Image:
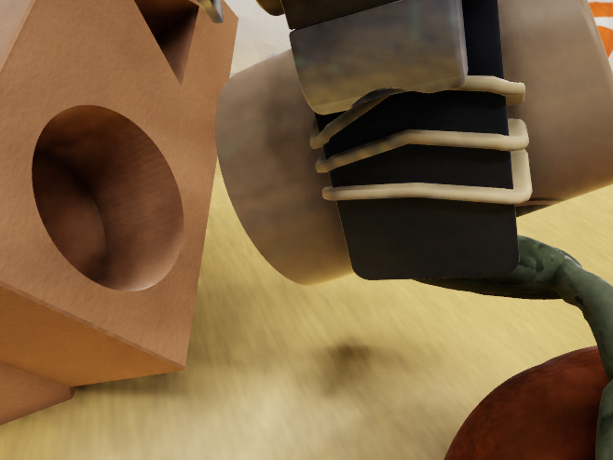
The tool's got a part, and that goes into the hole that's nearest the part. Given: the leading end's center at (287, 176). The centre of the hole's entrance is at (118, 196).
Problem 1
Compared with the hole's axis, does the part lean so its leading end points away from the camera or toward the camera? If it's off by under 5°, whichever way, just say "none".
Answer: none
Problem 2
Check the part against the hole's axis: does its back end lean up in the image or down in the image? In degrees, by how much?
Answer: up, 1.0°
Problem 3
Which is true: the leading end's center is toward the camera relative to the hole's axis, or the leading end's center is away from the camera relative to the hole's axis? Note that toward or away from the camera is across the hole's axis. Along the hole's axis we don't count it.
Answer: away
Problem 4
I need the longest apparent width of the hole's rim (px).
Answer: 197 px
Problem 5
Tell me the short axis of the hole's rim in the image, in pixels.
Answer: 138 px
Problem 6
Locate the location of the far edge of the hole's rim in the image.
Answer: (174, 177)
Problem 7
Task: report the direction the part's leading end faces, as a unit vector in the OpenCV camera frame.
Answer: [-0.78, 0.27, 0.56]
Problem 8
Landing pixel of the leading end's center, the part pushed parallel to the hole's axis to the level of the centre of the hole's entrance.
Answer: (141, 229)
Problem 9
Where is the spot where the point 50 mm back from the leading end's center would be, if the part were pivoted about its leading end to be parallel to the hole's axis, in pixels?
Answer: (570, 73)
